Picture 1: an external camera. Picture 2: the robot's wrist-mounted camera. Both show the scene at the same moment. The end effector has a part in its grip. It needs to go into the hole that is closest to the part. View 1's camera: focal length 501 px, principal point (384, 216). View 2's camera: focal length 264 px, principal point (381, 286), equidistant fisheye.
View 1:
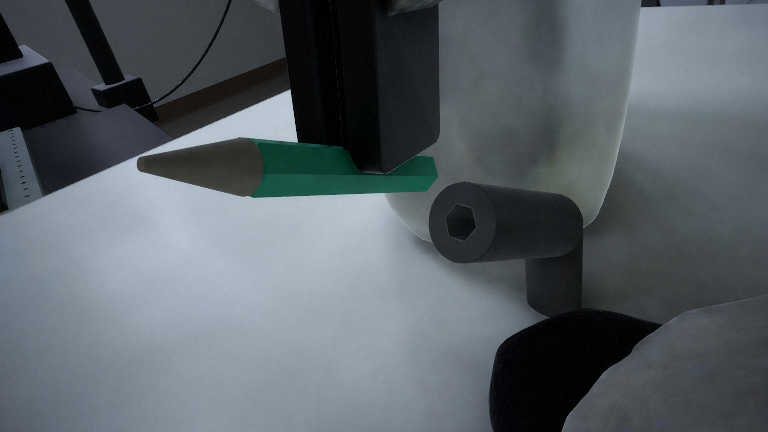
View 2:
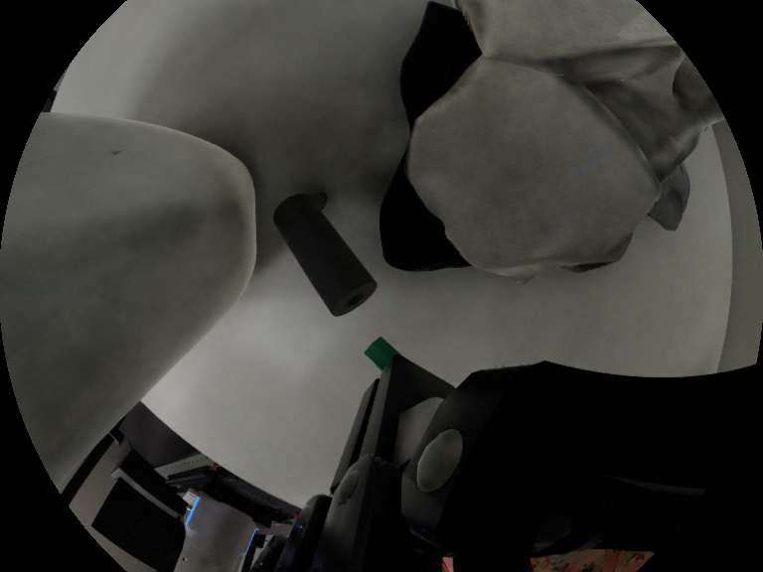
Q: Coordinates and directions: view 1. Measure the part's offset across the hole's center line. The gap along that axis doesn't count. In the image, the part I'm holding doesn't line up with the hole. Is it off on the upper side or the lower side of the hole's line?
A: upper
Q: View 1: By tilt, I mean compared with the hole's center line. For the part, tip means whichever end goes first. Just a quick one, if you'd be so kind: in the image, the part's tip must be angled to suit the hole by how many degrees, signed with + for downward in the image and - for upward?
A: +4°
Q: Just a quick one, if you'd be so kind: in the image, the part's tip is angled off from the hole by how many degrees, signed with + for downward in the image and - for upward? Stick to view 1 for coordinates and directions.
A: -4°
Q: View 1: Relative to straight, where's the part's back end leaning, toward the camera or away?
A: It's leaning toward the camera.
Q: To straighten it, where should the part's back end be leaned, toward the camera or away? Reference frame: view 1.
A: It should be leaned away from the camera.
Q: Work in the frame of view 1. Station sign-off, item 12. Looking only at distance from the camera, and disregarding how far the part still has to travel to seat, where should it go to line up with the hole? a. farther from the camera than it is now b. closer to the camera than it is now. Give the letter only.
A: a
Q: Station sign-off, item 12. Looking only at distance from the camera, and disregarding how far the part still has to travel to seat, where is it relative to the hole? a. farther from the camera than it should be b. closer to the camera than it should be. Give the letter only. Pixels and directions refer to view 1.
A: b
